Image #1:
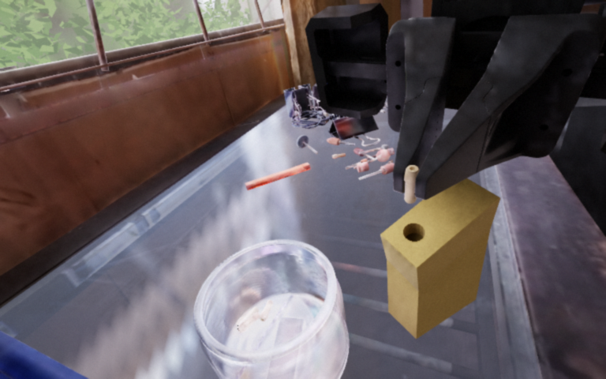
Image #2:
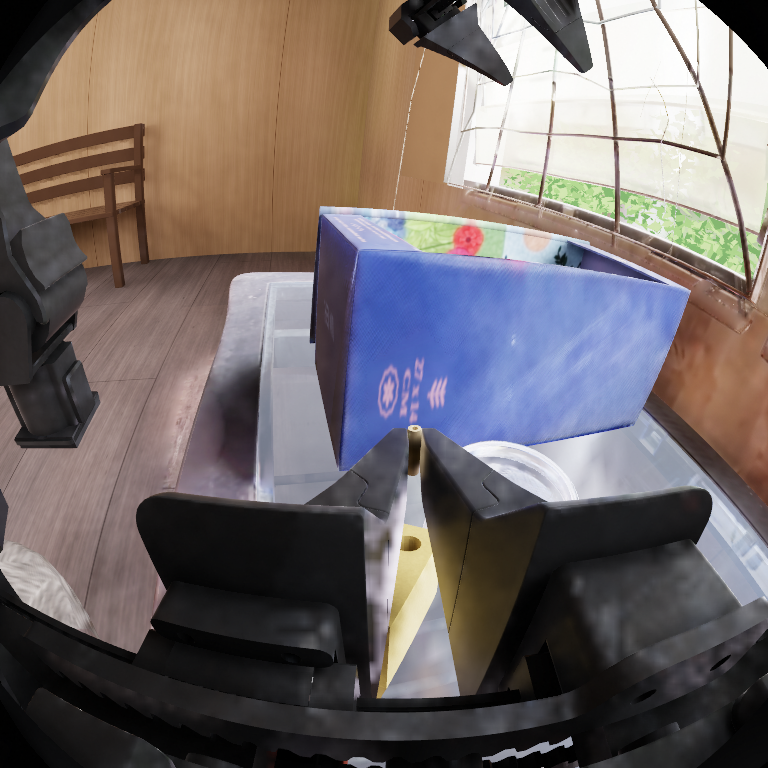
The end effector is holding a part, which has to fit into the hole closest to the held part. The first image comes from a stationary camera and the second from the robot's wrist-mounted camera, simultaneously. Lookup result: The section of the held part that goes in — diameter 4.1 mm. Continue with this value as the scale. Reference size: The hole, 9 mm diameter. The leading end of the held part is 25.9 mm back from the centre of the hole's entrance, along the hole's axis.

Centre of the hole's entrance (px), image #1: (413, 232)
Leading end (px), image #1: (410, 200)
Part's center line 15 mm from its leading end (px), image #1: (412, 169)
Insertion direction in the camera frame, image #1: [0.32, 0.59, 0.74]
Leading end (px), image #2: (412, 472)
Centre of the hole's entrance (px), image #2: (407, 543)
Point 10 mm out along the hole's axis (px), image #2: (409, 518)
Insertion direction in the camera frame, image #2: [-0.02, 0.98, 0.20]
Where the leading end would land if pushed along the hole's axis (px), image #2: (408, 542)
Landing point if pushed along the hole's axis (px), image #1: (412, 233)
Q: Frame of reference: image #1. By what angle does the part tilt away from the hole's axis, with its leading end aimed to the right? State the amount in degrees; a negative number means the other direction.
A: -6
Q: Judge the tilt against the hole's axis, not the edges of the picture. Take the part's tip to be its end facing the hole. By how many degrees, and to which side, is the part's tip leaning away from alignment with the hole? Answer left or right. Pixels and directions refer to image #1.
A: 6 degrees, left
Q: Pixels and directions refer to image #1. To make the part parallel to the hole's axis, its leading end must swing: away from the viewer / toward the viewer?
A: Away
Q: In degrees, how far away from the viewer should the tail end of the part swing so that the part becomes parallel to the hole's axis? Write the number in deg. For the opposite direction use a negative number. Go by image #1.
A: -10
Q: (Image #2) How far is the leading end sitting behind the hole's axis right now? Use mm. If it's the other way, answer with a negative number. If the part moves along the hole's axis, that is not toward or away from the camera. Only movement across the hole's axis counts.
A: 1
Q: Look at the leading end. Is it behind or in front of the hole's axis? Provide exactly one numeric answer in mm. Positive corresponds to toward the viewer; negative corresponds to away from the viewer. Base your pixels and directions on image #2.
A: -1
